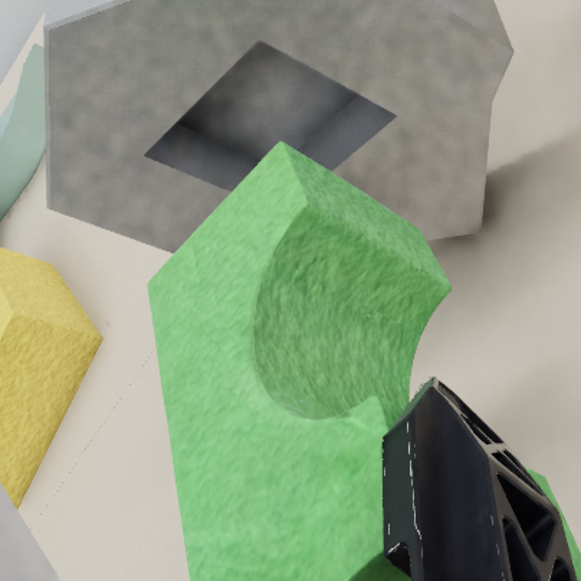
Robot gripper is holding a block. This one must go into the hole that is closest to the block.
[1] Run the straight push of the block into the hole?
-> No. Tilt the block's back end 7° left and 12° farther from the camera, pivoting on its leading end. Roll it 4° counterclockwise, as seen from its back end. Then guide it straight in.
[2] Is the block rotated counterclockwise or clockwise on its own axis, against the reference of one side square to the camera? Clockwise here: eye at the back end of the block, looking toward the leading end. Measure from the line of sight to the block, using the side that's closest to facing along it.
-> counterclockwise
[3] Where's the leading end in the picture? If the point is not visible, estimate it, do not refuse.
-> [286, 252]
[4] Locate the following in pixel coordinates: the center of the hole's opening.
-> [271, 135]
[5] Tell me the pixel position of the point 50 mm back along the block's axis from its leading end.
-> [338, 411]
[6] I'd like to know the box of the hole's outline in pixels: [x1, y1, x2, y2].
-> [142, 39, 399, 213]
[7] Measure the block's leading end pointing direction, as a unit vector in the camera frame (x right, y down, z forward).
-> [-0.25, -0.55, 0.80]
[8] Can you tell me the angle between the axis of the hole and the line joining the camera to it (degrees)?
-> 48°
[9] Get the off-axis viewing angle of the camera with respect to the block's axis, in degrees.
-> 43°
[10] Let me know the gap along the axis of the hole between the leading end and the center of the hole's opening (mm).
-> 39.4 mm
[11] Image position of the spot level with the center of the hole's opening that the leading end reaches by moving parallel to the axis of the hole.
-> [271, 135]
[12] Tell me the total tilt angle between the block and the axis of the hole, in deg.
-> 14°
